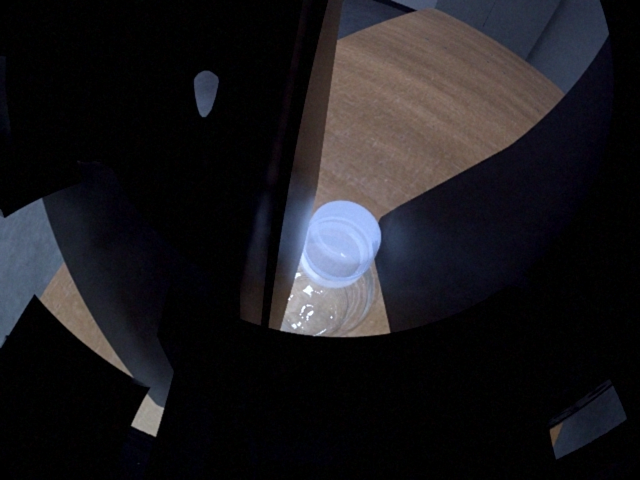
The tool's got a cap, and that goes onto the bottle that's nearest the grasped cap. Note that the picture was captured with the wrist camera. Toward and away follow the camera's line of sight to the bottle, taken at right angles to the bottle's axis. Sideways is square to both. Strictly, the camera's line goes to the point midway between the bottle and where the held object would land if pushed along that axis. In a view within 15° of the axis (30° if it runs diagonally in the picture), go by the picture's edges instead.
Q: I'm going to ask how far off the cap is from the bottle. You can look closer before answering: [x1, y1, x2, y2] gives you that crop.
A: [260, 190, 380, 310]
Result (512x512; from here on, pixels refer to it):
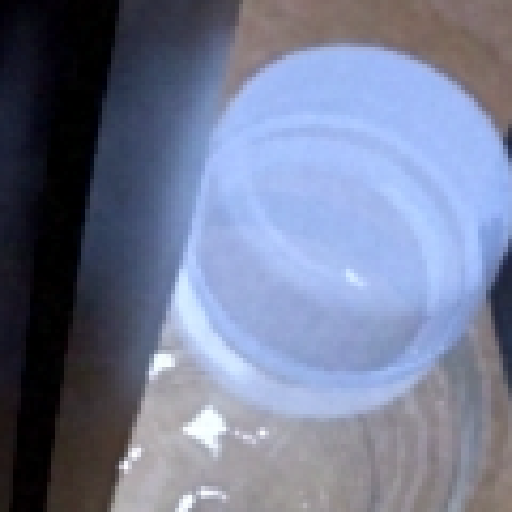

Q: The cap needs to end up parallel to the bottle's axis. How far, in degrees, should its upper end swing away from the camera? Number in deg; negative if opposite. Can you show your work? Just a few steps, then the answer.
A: If it were straight, the cap would be seen about 24° from end-on
It's seen about 30° from end-on
Its upper end leans 30 - 24 = 6° away from the camera, so its bottom points toward the camera
=> -6

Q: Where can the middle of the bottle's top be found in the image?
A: (315, 268)

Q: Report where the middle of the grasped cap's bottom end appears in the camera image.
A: (334, 243)

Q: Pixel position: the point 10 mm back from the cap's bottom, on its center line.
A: (361, 189)

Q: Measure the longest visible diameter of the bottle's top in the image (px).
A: 304

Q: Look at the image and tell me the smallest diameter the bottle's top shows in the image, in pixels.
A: 281

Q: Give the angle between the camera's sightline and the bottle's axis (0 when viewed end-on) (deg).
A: 23

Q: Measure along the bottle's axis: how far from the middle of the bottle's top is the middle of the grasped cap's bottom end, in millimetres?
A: 7.9 mm

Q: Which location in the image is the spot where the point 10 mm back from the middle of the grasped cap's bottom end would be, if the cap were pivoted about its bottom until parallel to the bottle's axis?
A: (354, 198)

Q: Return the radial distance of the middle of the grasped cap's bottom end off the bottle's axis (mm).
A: 0.7
